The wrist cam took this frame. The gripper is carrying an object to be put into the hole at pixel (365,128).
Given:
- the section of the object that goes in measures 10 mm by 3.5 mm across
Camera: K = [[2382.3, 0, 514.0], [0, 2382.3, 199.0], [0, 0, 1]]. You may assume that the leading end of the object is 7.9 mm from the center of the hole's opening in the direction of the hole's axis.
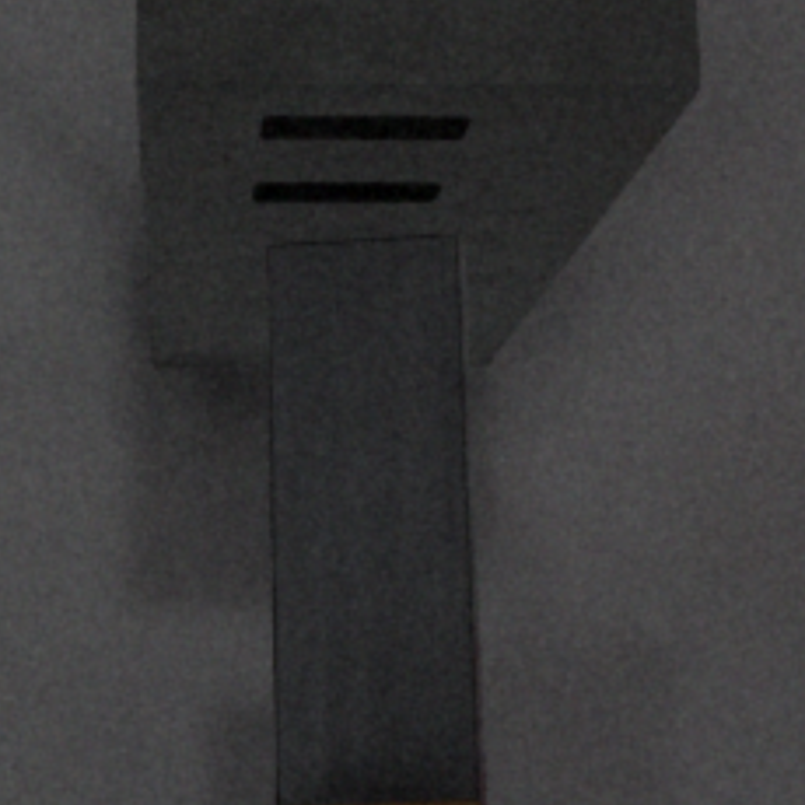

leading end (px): x=365, y=244
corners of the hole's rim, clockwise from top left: x=262, y=115, x=473, y=117, x=462, y=140, x=259, y=139
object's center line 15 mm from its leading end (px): x=374, y=535
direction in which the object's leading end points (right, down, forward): [-0.04, -0.97, 0.23]
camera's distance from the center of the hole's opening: 13.1 cm
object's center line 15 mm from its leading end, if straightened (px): x=370, y=535
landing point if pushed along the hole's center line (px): x=363, y=97

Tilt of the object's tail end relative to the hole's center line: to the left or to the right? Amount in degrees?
right, 1°

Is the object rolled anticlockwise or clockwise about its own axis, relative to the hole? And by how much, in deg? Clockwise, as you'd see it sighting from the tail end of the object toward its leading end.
anticlockwise, 12°

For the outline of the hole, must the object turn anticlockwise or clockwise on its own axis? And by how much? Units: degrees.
clockwise, 12°

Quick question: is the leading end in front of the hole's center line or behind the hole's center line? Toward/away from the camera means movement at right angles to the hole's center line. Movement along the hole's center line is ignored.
in front

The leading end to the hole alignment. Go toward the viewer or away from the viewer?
away
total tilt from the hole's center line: 1°
